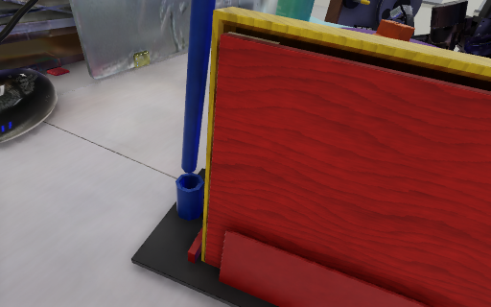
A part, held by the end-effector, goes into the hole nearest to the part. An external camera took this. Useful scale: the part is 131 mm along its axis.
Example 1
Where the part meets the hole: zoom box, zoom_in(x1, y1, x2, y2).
zoom_in(150, 110, 250, 210)
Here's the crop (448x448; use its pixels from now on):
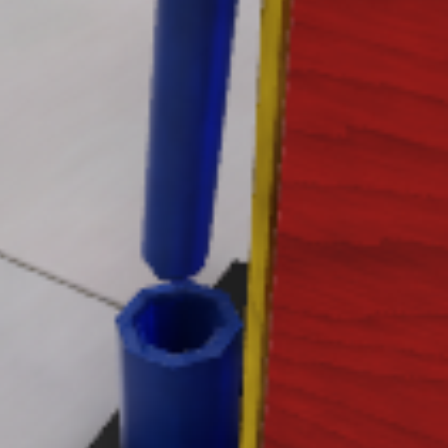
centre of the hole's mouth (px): (179, 320)
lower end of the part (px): (174, 266)
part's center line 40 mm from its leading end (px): (195, 27)
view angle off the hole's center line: 45.7°
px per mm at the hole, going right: 6.7
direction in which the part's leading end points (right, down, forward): [-0.21, 0.75, 0.63]
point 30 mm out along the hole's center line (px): (178, 161)
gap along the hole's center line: 14 mm
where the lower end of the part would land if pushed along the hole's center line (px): (174, 339)
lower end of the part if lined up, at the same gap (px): (179, 248)
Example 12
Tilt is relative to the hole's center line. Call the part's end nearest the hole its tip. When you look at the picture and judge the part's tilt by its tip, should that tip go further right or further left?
The tip should go further right.
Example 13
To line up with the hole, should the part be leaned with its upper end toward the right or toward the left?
Its upper end should be leaned toward the left.
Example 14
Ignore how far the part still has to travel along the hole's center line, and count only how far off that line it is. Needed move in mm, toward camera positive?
-4 mm
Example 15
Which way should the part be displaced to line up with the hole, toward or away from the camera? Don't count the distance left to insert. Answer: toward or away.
away
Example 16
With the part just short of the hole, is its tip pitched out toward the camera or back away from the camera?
Back away from the camera
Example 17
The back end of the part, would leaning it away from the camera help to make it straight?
Yes
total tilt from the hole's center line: 5.4°
